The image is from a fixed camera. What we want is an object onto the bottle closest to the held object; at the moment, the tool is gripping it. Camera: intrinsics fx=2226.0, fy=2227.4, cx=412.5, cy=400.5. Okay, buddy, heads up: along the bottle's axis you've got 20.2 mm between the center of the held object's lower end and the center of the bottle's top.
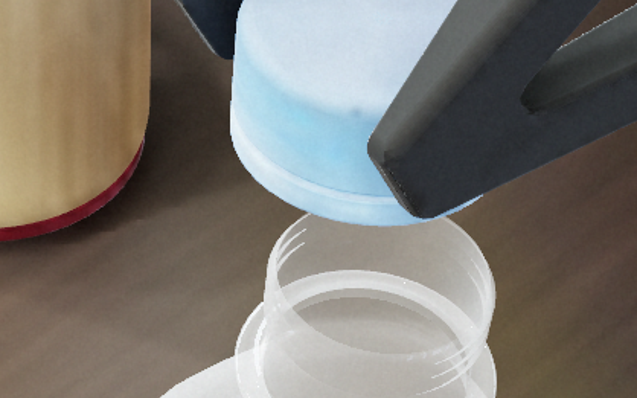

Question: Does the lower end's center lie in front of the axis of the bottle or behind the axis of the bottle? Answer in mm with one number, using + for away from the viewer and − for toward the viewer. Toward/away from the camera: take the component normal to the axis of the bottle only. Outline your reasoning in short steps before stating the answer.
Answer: Lower end at x=369, y=136, bottle at x=384, y=275
Gap along the axis ≈ 20.2 mm
Pushed straight on, it lands at x=346, y=263
Its miss has a component of 4.6 px away from the viewer
Scale that way ≈ 6.08 px/mm
Offset = 4.6 / 6.08 = 0.8 mm
So: 0.8
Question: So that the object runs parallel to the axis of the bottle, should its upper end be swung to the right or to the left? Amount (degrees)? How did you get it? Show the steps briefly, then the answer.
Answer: Lower end at x=369, y=136
10 mm back along its center line: x=377, y=63
If it were straight, that would be at x=381, y=66
The difference has a component of 4.7 px to the left
At about 9.37 px/mm, that's 4.7 / 9.37 = 0.5 mm
Its upper end leans asin(0.5 / 10) = 3° that way, so its lower end points to the right
So: Right, 3°
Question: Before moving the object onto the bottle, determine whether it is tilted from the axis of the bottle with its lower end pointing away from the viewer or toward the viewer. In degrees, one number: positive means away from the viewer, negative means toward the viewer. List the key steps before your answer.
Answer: If it were straight, the object would be seen about 48° from end-on
It's seen about 51° from end-on
Its upper end leans 51 - 48 = 3° away from the viewer, so its lower end points toward the viewer
So: -3
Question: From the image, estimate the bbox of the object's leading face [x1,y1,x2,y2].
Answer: [229, 51, 507, 228]
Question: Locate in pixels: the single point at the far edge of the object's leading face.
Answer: x=386, y=53
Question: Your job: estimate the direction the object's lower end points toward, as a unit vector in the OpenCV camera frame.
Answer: [-0.10, 0.69, 0.71]
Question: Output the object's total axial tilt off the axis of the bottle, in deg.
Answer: 4°
